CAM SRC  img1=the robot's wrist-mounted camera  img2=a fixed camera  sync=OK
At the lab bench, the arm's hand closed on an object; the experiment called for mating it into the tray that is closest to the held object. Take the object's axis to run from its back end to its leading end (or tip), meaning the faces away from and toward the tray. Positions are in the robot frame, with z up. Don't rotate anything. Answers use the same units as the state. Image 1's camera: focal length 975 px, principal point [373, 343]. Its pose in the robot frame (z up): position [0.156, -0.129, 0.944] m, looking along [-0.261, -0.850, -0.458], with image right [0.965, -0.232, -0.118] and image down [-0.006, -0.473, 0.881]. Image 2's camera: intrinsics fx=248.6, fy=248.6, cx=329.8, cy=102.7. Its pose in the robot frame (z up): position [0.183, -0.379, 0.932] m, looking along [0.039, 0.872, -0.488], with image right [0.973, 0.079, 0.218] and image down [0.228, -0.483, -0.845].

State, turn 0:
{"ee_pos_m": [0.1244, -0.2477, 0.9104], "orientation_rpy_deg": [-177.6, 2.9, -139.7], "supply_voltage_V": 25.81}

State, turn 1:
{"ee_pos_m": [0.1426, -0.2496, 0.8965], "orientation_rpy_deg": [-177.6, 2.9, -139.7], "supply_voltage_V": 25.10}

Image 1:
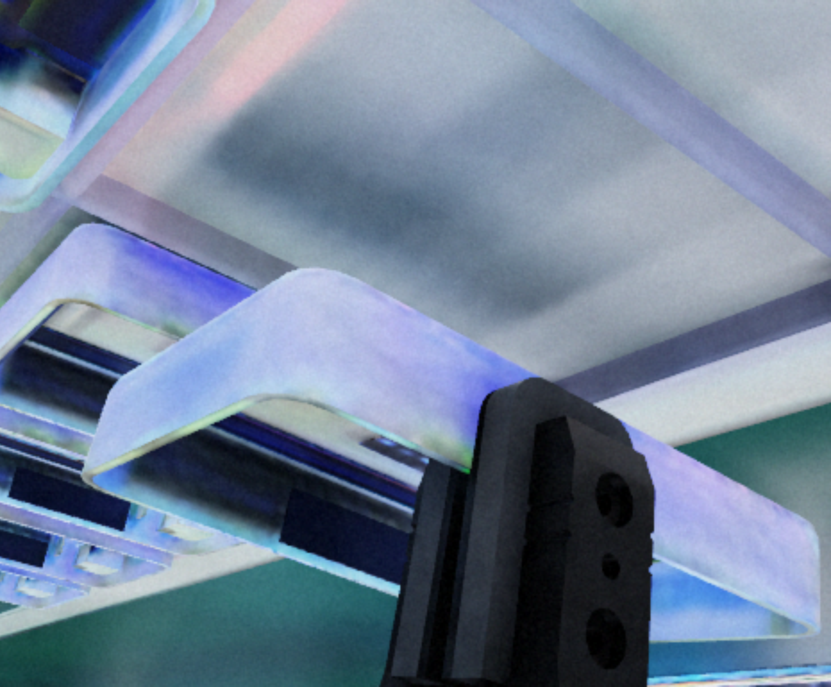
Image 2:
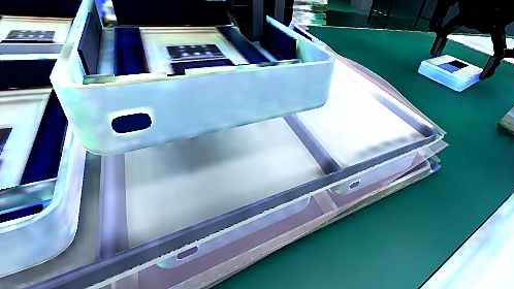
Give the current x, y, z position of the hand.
[0.1426, -0.2496, 0.8965]
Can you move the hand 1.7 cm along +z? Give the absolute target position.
[0.1426, -0.2496, 0.9135]
